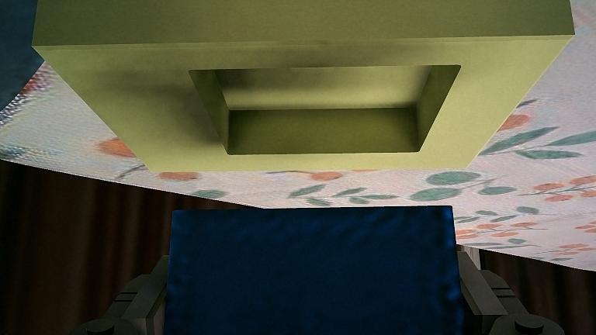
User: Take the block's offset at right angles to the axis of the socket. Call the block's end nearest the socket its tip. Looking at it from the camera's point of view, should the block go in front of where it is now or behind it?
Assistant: front
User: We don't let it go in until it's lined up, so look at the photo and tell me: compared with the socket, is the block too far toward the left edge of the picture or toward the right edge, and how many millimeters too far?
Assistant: Toward the left edge, 3.2 mm
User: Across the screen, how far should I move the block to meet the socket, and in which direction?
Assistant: 3.2 mm to the right
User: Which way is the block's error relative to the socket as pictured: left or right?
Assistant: Left
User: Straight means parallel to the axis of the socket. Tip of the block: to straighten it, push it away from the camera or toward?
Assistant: Toward
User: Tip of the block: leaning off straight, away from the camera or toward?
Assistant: Away
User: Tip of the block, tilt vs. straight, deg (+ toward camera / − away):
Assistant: -5°
